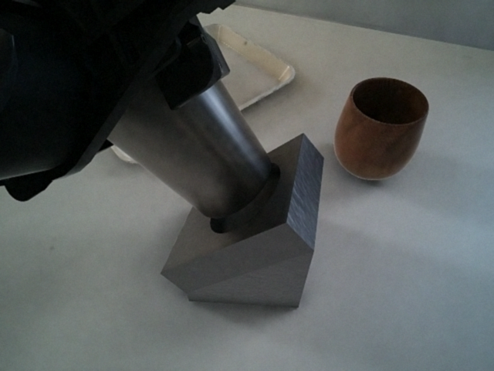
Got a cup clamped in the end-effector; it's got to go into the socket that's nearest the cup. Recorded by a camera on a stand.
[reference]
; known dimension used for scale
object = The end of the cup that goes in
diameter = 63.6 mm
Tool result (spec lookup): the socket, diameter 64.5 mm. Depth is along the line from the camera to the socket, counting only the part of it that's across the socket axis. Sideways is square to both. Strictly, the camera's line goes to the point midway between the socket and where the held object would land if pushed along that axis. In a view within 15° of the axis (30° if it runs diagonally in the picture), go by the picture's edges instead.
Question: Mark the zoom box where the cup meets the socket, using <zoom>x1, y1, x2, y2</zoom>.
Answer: <zoom>120, 60, 360, 300</zoom>
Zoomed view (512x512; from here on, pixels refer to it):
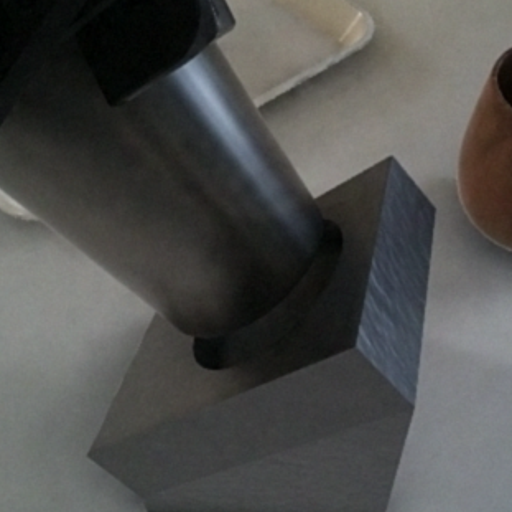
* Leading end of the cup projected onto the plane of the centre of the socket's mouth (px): [261, 280]
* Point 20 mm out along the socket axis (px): [224, 250]
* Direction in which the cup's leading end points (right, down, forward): [0.55, 0.63, 0.55]
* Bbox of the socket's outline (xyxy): [193, 218, 342, 369]
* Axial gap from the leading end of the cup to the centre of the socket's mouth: 7.9 mm
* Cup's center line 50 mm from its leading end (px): [151, 159]

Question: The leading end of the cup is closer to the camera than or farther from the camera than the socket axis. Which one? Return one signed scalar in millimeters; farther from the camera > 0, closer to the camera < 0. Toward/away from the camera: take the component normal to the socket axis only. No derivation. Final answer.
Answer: 8.4
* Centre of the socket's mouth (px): [264, 290]
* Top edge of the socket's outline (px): [333, 221]
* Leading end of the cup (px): [246, 264]
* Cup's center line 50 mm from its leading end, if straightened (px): [140, 158]

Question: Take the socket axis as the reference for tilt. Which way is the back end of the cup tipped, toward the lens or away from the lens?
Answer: Toward the lens

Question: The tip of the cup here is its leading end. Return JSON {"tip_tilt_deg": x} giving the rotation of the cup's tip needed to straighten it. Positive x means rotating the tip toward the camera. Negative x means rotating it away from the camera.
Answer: {"tip_tilt_deg": 10.3}
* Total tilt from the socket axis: 10.6 degrees
